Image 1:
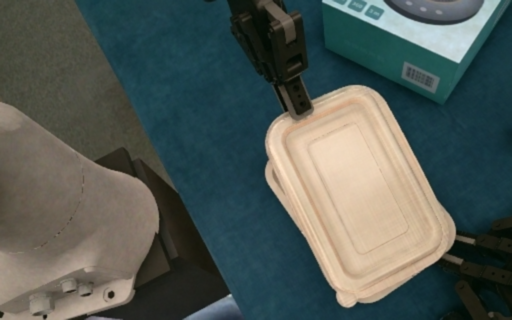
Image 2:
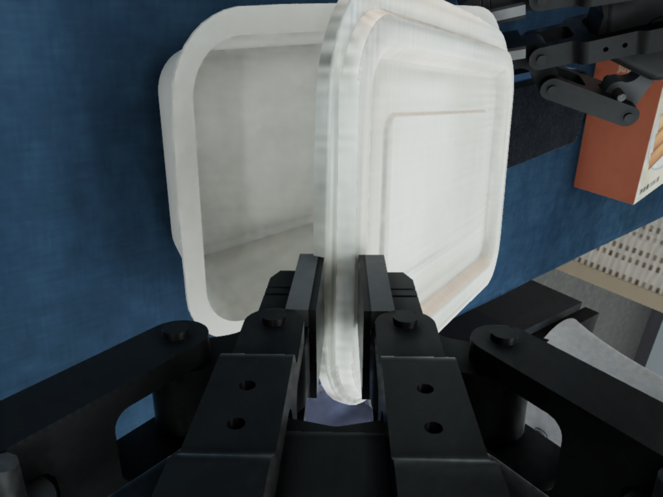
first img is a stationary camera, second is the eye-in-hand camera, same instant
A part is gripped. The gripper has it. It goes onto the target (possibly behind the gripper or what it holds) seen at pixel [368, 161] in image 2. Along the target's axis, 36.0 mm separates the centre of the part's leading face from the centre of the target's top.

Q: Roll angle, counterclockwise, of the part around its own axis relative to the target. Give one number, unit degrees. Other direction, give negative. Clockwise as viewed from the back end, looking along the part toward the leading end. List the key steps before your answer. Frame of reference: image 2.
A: Across its leading end, its midline runs from (425, 336) to (447, 5)
Matched to the target, that would run from (433, 327) to (438, 4)
So it's rolled about 8° clockwise
Answer: -8
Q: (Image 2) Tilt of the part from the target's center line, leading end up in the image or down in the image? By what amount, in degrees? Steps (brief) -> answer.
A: Leading end at (435, 182)
10 mm back along its center line: (460, 185)
If it were straight, that would be at (456, 190)
The difference has a component of 6.3 px up in the image
At about 2.63 px/mm, that's 6.3 / 2.63 = 2.4 mm
Its back end leans asin(2.4 / 10) = 14° that way, so its leading end points down in the image
Answer: 14 deg down
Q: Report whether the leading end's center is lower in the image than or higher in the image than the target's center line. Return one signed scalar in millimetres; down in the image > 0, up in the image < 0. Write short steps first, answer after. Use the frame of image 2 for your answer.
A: Leading end at (435, 182), target at (368, 161)
Gap along the axis ≈ 36.0 mm
Pushed straight on, it lands at (370, 159)
Its miss has a component of 2.9 px up in the image
Scale that way ≈ 2.32 px/mm
Offset = 2.9 / 2.32 = 1.2 mm
Answer: -1.2
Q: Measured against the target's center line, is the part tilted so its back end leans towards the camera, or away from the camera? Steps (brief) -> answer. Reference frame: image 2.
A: Leading end at (435, 182)
10 mm back along its center line: (460, 185)
If it were straight, that would be at (456, 190)
The difference has a component of 3.3 px away from the camera
At about 1.38 px/mm, that's 3.3 / 1.38 = 2.4 mm
Its back end leans asin(2.4 / 10) = 14° that way, so its leading end points towards the camera
Answer: away
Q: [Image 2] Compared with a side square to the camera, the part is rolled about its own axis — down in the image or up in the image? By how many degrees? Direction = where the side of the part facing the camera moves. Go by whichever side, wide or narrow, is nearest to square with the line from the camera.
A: 8 deg down
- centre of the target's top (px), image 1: (354, 198)
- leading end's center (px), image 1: (356, 187)
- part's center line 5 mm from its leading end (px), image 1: (358, 186)
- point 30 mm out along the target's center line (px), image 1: (355, 189)
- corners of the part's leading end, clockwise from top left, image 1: (252, 126), (371, 75), (461, 248), (340, 312)
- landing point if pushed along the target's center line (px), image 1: (356, 198)
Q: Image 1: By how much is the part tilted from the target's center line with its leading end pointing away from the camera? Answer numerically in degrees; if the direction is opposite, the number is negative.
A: +10
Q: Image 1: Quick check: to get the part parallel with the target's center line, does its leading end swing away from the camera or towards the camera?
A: towards
